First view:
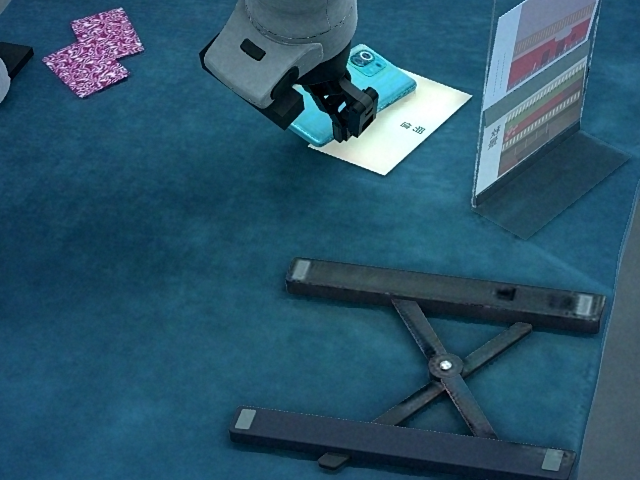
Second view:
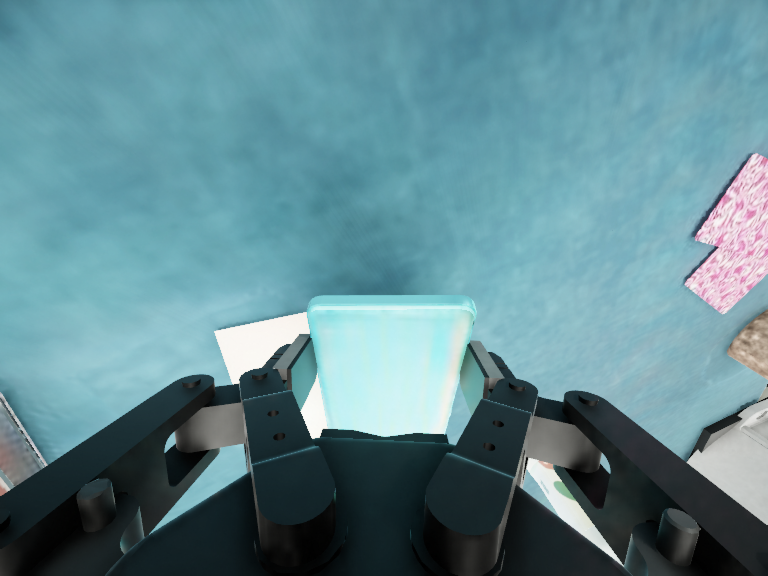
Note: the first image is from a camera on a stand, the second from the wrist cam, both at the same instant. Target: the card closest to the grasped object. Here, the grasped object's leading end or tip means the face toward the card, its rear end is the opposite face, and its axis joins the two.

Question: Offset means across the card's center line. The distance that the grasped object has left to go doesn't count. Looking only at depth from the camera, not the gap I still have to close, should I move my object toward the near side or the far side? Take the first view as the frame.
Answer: Toward the near side.

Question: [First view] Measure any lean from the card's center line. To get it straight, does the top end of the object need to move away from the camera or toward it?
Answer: Away

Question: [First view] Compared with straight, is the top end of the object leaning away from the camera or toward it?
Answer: Toward

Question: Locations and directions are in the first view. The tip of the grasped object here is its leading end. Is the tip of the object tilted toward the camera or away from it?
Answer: away

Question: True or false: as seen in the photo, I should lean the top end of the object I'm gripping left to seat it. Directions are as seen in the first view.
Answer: True

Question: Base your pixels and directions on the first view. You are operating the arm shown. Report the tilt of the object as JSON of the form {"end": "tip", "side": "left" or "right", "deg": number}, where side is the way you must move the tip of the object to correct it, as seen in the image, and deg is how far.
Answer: {"end": "tip", "side": "right", "deg": 21}

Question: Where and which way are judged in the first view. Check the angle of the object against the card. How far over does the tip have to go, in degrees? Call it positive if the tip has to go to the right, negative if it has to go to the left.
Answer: +21°

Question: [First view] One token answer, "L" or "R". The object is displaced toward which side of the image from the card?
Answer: L

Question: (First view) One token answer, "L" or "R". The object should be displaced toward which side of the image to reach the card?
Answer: R

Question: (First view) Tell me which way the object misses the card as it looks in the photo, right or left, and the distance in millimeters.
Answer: Left, 42.6 millimeters
